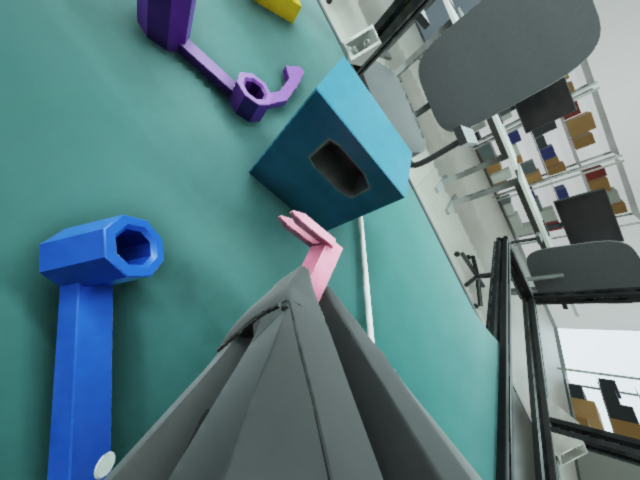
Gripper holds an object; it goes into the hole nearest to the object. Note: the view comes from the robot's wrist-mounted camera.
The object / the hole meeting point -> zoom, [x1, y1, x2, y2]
[240, 100, 460, 320]
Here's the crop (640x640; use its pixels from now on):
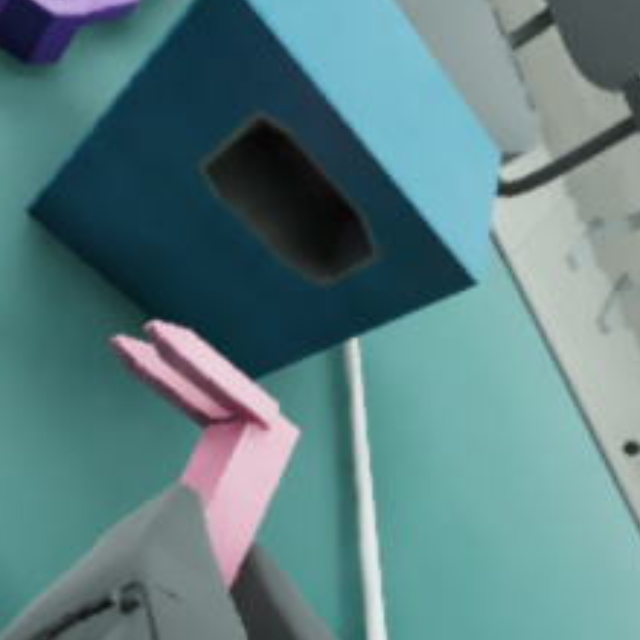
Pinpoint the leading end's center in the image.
[212, 380]
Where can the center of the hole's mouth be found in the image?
[292, 210]
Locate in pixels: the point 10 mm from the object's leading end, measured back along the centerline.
[176, 447]
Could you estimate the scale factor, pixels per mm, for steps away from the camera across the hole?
5.3
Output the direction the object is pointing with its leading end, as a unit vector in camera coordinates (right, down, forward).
[0.42, -0.83, 0.38]
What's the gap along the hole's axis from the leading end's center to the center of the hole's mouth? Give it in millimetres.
34.1 mm
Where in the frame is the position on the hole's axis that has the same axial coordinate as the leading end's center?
[219, 373]
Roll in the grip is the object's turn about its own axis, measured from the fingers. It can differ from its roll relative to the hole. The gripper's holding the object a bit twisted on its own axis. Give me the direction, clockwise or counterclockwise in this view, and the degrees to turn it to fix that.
Counterclockwise, 2°
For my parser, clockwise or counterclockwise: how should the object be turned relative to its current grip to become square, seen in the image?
counterclockwise
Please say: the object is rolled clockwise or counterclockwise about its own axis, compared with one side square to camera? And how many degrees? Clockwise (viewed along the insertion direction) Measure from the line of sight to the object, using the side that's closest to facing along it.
26 degrees clockwise
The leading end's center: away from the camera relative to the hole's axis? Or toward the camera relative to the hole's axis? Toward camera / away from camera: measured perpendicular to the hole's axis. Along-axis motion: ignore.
away
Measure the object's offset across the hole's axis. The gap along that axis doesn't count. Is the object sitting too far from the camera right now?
Yes
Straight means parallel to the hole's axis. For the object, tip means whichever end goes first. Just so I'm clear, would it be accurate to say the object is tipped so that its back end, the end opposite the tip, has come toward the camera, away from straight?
No
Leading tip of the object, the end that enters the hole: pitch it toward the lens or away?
Away
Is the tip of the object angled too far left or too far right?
Too far right
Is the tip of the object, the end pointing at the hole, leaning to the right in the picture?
Yes
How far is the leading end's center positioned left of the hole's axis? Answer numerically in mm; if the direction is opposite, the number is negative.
0.4
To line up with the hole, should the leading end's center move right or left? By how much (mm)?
0.4 mm right
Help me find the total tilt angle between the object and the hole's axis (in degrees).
12
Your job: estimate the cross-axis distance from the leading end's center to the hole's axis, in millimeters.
2.2
